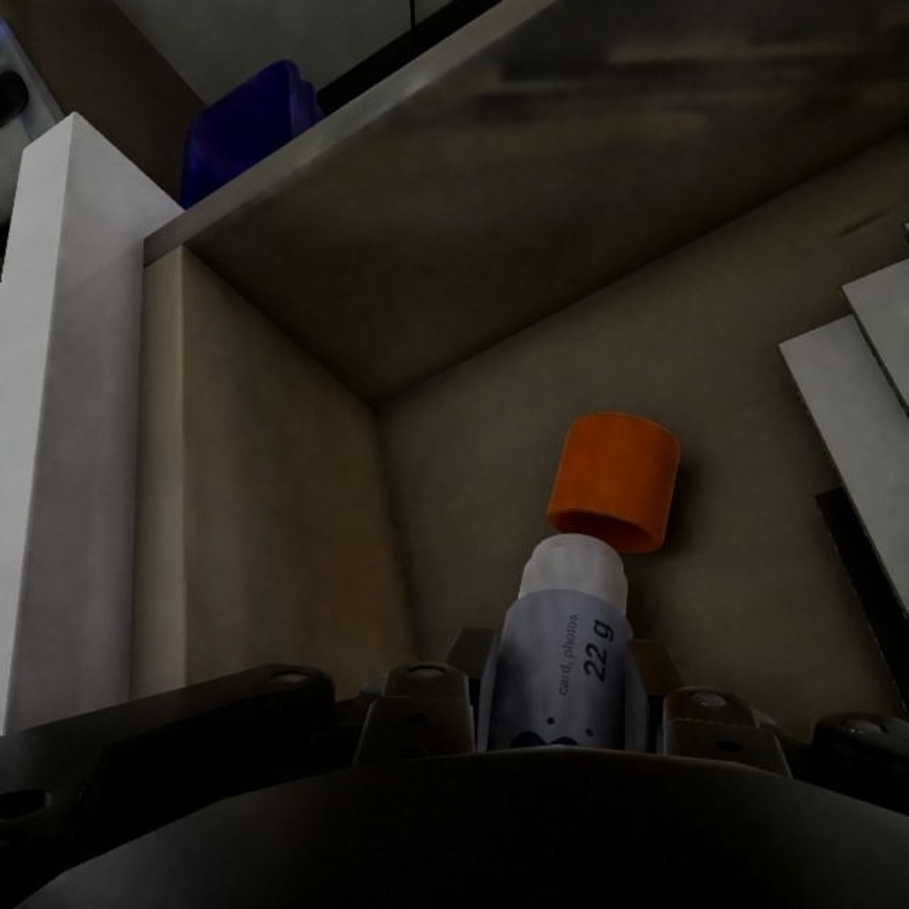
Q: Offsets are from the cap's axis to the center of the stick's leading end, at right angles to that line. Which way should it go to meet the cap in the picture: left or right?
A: Right
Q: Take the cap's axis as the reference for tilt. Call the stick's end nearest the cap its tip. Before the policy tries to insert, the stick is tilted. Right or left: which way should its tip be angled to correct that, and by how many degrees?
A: Right, 4 degrees
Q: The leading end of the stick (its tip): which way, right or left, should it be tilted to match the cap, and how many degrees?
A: Right, 4°
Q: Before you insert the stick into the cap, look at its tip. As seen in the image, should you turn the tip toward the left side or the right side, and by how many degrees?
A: The right side, 4 degrees
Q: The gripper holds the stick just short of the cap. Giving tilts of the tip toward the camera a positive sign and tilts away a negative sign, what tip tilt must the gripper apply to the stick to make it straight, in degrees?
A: +26°
